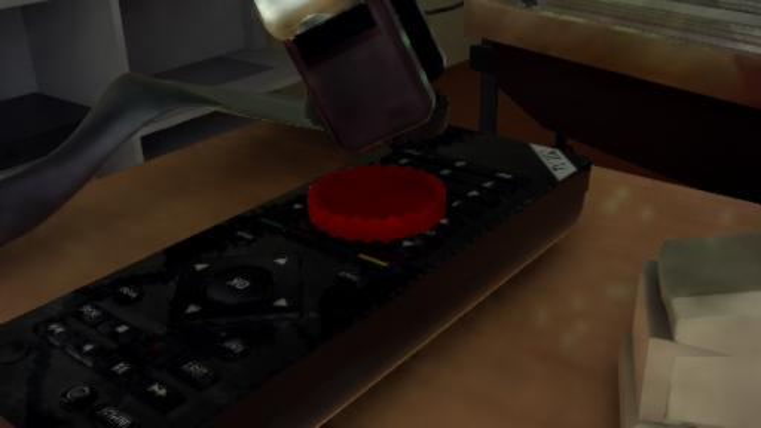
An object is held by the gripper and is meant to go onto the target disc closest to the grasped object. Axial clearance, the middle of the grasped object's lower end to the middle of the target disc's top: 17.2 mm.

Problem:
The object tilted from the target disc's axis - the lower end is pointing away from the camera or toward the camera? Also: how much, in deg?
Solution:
0.5° away

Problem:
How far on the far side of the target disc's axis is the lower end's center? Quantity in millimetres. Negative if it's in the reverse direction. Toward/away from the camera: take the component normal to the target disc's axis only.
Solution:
0.3

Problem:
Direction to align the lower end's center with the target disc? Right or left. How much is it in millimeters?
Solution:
0.2 mm left

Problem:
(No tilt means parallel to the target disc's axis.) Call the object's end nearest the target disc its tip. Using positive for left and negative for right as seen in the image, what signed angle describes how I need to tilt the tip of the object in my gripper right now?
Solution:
-6.8°

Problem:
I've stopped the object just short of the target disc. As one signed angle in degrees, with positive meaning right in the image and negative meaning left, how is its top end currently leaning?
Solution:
6.8°

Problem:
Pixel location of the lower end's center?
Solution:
[375, 119]

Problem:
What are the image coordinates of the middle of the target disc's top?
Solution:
[376, 188]

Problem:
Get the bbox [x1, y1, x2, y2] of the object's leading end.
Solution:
[303, 96, 446, 145]

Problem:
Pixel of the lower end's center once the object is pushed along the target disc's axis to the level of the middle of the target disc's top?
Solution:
[377, 187]
